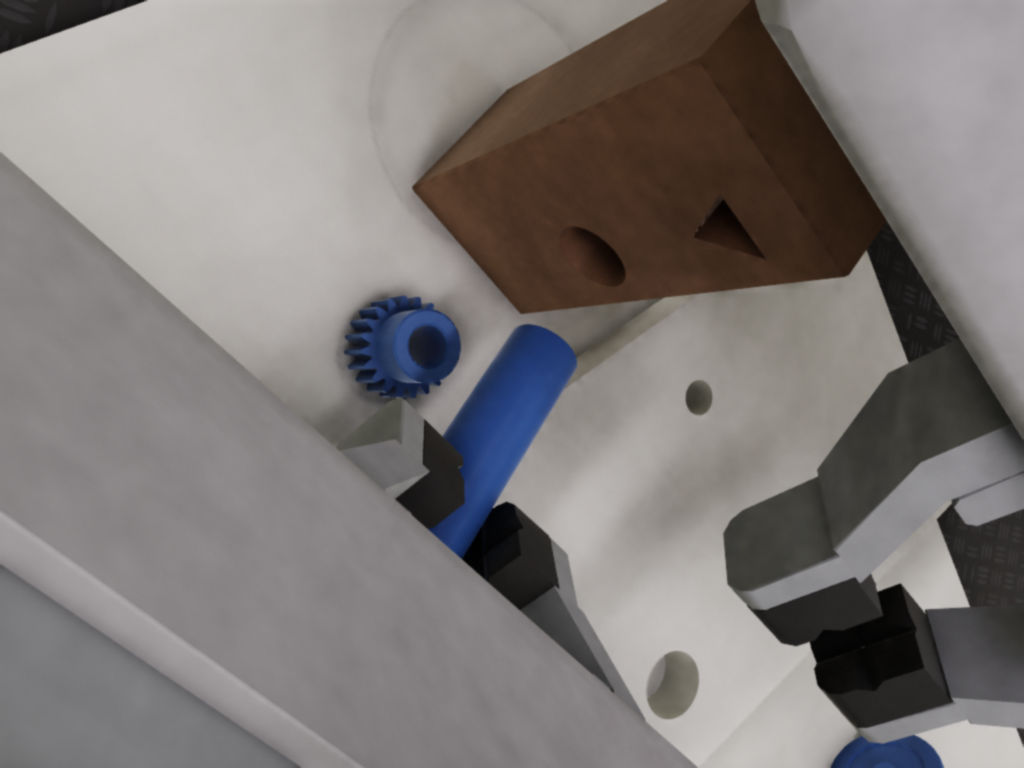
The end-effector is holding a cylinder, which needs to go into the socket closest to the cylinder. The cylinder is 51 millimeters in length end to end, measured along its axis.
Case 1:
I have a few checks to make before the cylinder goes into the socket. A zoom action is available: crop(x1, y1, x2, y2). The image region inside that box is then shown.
crop(370, 140, 760, 530)
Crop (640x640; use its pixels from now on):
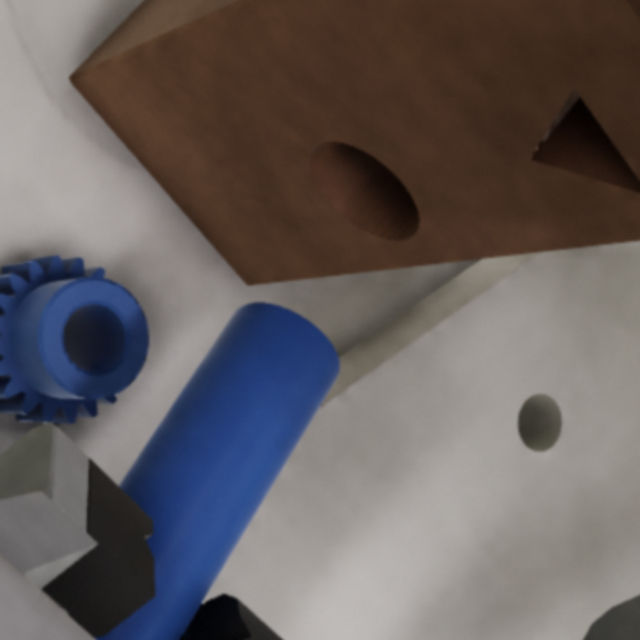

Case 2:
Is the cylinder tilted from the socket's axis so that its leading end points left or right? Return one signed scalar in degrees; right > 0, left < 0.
-6

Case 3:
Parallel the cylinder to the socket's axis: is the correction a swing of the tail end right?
no

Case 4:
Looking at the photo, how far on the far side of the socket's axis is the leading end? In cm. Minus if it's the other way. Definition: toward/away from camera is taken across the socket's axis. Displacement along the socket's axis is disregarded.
+0.35

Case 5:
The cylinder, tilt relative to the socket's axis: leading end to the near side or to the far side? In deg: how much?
far side, 9 deg

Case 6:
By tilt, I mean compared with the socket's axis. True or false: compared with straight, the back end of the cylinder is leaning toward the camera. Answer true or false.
true
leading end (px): (287, 341)
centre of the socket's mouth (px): (363, 192)
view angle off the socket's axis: 61 deg
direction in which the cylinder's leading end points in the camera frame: [0.47, -0.74, 0.48]
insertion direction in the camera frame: [0.60, -0.73, 0.34]
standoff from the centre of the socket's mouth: 1.97 cm
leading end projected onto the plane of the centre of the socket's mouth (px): (382, 226)
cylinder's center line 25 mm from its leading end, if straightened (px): (156, 499)
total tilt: 11 deg
